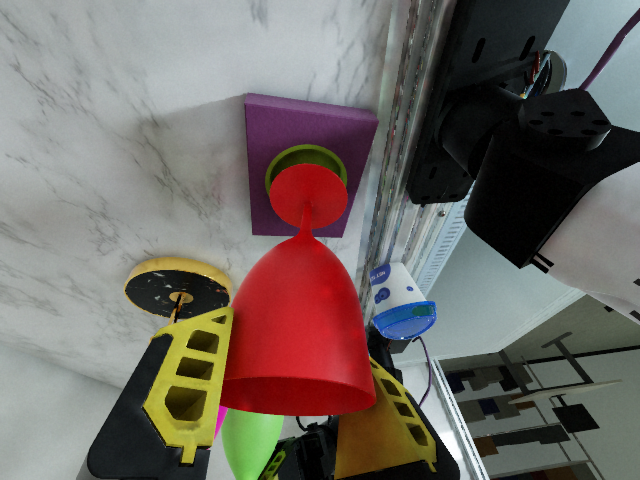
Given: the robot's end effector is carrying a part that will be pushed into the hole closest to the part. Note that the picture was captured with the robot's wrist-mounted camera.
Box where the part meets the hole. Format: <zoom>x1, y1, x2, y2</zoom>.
<zoom>210, 40, 600, 430</zoom>
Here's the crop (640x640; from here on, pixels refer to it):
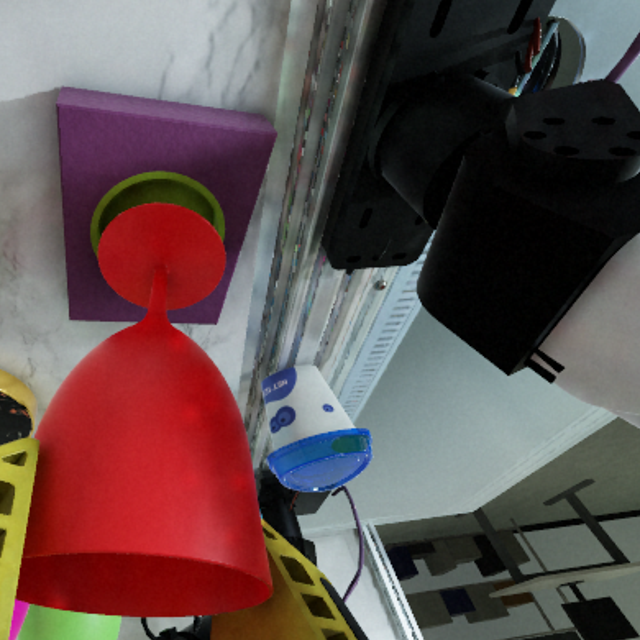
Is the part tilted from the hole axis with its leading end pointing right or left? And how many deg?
8° right
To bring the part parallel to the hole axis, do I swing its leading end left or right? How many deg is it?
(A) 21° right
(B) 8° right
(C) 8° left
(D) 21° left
C
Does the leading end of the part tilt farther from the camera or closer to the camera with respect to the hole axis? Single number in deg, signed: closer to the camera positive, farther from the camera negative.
-1
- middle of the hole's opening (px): (158, 237)
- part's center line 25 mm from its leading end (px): (159, 288)
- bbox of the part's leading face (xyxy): [98, 202, 225, 308]
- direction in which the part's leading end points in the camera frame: [0.03, -0.71, 0.70]
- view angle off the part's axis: 36°
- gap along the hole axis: 27 mm
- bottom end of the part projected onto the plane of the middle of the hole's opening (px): (158, 236)
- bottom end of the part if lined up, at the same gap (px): (162, 262)
